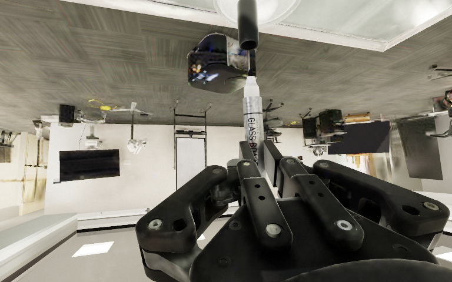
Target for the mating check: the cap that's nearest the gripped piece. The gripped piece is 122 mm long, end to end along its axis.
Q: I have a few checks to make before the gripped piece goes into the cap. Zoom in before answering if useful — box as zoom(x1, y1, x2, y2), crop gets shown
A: zoom(210, 20, 310, 120)
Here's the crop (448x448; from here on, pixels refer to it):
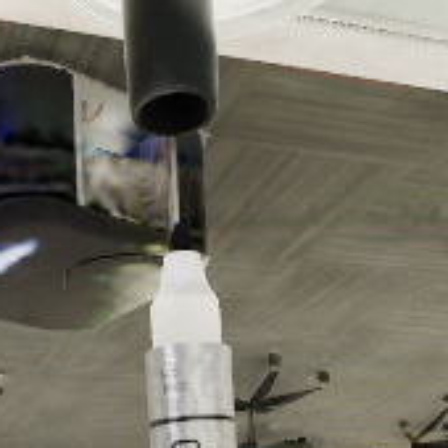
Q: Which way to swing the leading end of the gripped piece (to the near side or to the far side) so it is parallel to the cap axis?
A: Far side
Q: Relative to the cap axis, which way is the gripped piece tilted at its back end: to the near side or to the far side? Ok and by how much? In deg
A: 6° to the far side
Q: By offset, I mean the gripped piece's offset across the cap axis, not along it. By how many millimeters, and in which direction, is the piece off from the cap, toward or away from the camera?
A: 1.7 mm away from the camera
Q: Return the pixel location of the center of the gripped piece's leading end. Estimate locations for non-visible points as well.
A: (179, 222)
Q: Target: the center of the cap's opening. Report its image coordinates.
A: (173, 114)
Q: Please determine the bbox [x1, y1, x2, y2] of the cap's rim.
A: [137, 92, 210, 134]
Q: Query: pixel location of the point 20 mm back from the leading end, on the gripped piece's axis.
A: (186, 329)
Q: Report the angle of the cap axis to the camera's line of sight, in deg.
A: 58
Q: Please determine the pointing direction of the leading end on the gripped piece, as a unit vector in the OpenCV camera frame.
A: [-0.06, -1.00, 0.03]
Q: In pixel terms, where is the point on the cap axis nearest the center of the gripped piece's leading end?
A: (179, 217)
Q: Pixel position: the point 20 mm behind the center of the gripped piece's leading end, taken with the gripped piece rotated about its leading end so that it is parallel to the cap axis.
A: (185, 326)
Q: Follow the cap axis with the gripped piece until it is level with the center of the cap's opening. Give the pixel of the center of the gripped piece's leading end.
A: (174, 119)
